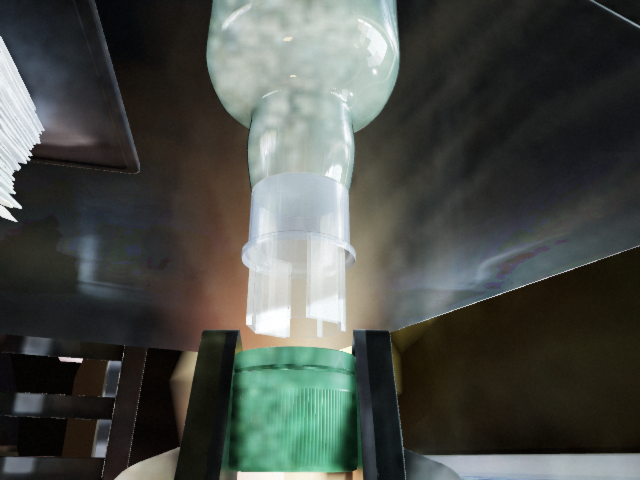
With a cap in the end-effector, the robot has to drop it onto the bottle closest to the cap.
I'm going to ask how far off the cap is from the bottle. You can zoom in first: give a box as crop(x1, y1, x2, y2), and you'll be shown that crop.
crop(190, 250, 420, 480)
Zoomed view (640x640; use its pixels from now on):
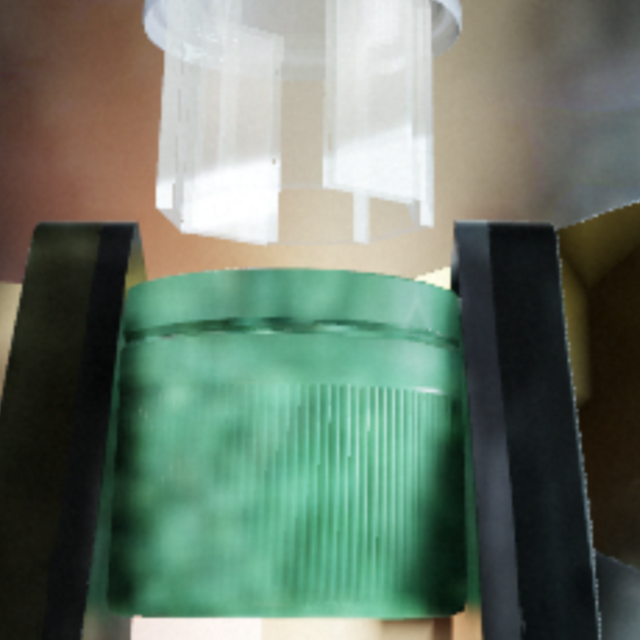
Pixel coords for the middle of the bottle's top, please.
(298, 216)
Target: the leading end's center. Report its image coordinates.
(292, 301)
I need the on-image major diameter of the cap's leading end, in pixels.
341 px
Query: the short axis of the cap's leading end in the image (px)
63 px
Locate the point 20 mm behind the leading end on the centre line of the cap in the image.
(285, 599)
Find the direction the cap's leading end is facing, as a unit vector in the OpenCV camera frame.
[0.00, -0.92, 0.39]
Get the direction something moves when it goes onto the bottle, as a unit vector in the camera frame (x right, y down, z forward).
[0.01, -0.92, 0.39]
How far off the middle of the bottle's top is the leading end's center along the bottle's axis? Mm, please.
5.7 mm
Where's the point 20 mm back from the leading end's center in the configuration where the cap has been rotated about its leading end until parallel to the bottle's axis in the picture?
(285, 599)
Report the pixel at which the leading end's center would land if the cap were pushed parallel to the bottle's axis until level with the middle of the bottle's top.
(294, 224)
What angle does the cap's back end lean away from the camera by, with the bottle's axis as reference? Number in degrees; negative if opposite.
0
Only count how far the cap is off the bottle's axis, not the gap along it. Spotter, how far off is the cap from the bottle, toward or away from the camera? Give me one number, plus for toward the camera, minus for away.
-2.7 mm
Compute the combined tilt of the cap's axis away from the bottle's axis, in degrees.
0°
